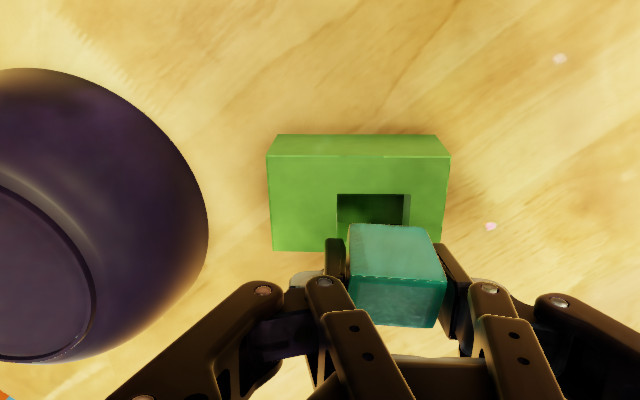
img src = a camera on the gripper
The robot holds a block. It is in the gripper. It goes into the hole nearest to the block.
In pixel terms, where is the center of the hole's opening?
(372, 219)
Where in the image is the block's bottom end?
(383, 247)
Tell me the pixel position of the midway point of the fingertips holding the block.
(382, 260)
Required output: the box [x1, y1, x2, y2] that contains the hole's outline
[336, 193, 411, 243]
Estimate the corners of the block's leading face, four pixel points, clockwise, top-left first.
(348, 220), (427, 226), (416, 273), (342, 267)
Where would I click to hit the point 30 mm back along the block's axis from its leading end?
(392, 297)
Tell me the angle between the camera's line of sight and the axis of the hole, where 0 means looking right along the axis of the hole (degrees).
28°
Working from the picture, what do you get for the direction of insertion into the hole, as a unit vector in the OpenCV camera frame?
[0.06, -0.42, 0.91]
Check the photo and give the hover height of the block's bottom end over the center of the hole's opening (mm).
23.6 mm
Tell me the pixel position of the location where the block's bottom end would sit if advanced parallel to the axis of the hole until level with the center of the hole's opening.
(379, 222)
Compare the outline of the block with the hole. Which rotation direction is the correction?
Counterclockwise
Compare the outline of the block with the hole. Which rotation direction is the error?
Clockwise
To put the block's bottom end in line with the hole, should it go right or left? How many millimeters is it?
left, 2.8 mm
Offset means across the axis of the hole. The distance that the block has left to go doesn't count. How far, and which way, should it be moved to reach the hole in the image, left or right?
2.8 mm left
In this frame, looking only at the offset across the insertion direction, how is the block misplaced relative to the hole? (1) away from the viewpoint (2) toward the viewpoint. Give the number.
1
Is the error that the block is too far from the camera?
Yes
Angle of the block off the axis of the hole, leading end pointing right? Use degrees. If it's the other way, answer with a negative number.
0
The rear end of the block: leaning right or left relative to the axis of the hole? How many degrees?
0°
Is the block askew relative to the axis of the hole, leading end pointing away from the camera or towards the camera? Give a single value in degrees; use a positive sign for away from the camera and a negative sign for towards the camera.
-5
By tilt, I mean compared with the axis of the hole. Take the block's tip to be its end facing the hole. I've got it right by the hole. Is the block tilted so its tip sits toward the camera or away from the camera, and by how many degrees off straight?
Tip toward the camera, 5°
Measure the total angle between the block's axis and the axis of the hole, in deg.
5°
